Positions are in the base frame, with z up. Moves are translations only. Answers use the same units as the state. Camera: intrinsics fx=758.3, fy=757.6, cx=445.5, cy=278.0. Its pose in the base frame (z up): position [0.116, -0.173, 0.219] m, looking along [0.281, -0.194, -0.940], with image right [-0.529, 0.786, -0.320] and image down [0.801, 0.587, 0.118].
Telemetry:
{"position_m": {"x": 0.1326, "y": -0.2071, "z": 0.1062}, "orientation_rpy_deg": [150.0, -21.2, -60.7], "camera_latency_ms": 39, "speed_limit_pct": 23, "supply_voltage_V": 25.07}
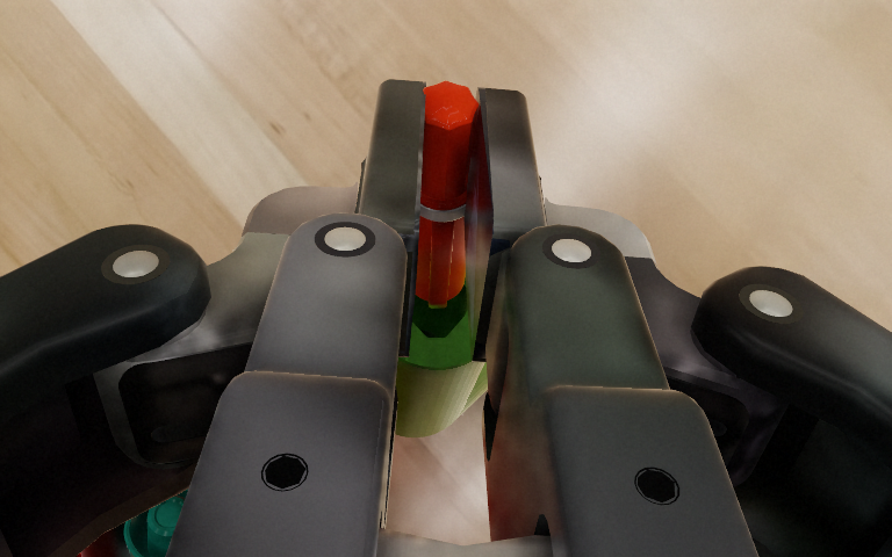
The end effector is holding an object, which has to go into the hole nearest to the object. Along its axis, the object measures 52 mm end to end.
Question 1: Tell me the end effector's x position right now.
0.1326
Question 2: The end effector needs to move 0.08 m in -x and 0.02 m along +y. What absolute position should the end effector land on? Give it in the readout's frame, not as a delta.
{"x": 0.0526, "y": -0.1871, "z": 0.1062}
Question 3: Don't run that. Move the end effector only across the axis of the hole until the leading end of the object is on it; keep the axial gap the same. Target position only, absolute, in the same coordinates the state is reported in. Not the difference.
{"x": 0.1353, "y": -0.2046, "z": 0.1087}
